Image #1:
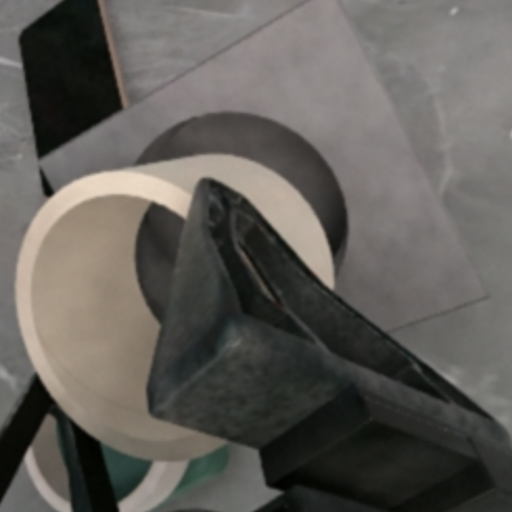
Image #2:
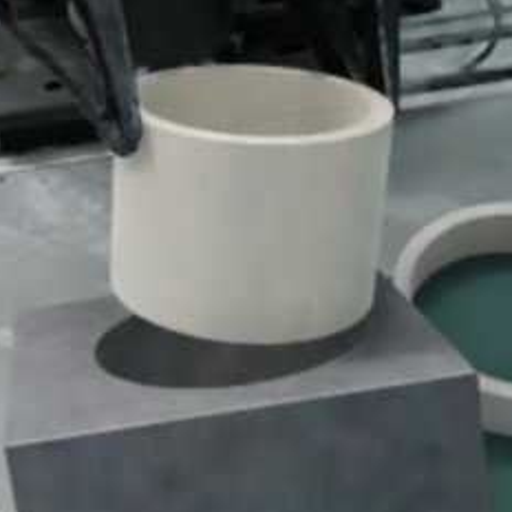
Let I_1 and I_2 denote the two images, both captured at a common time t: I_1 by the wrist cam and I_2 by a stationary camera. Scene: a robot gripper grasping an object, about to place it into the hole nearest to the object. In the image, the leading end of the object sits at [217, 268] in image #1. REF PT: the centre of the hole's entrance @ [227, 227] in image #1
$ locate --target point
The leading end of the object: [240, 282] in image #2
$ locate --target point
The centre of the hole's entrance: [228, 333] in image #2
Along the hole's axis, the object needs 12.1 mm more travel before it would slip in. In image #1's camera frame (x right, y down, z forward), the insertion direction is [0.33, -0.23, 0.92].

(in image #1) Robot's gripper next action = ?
Tilt the object's tail end 13° right and 2° toward the bottom of the picture, pivoting on its leading end. Shift the object 11.8 mm toward the top of the picture. Then guide it straight in.
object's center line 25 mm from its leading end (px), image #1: [184, 287]
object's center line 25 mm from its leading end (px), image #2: [245, 207]
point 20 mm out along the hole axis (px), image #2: [220, 270]
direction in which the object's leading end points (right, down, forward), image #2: [-0.01, 0.93, 0.37]
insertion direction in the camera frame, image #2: [0.16, 0.96, 0.23]
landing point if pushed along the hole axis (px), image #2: [245, 319]
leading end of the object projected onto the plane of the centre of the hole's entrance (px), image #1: [223, 258]
